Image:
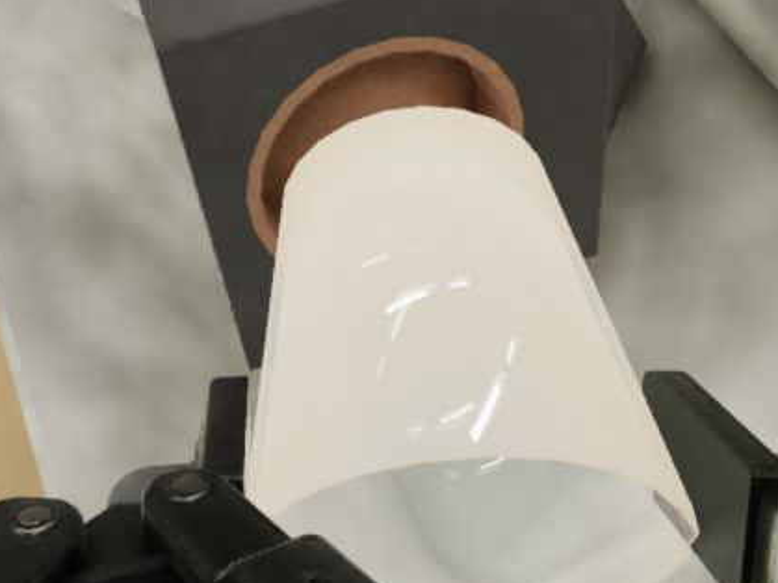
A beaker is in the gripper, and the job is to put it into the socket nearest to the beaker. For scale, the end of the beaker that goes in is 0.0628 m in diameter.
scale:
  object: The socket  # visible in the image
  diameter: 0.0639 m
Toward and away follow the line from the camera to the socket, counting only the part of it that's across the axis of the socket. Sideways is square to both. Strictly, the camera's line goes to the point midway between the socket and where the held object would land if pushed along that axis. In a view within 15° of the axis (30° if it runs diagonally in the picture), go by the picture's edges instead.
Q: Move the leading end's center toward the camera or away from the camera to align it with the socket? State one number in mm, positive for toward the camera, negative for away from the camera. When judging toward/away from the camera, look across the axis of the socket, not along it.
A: 0.0
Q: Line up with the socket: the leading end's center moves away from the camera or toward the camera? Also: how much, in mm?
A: 0.0 mm
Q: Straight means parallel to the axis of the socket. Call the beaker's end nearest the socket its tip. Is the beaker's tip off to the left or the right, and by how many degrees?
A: The right, 18°
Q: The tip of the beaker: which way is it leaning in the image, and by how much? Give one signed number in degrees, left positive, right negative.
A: -18°
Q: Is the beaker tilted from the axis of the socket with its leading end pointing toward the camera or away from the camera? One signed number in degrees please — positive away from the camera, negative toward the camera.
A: 0
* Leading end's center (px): (412,207)
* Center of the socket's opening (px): (389,171)
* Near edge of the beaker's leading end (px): (354,119)
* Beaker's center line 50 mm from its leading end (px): (439,399)
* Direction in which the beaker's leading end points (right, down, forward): [0.00, -0.71, 0.70]
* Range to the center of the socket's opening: 21.3 cm
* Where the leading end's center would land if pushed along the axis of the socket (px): (389,171)
